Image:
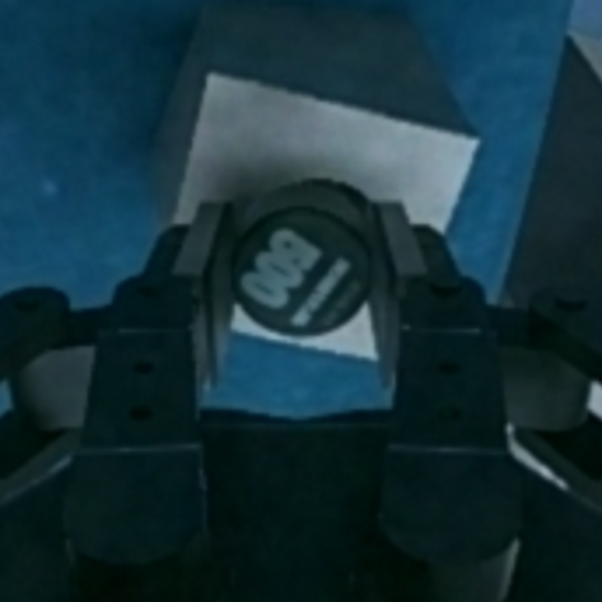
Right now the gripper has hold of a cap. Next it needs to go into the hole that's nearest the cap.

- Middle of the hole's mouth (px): (317, 240)
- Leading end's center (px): (301, 246)
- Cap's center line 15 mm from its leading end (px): (301, 276)
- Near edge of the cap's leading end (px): (297, 183)
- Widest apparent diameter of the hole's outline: 136 px
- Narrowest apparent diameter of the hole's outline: 118 px
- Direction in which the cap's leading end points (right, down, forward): [0.00, -0.28, 0.96]
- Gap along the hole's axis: 2.7 mm
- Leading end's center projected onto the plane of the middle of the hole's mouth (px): (301, 239)
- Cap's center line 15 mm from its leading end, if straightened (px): (303, 284)
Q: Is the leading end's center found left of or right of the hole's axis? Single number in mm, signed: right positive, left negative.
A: -3.4
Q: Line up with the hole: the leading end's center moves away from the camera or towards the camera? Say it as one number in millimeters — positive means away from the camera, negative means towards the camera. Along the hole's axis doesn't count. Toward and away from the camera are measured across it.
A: 0.5
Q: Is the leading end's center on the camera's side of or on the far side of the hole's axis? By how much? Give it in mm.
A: Camera's side, 0.5 mm
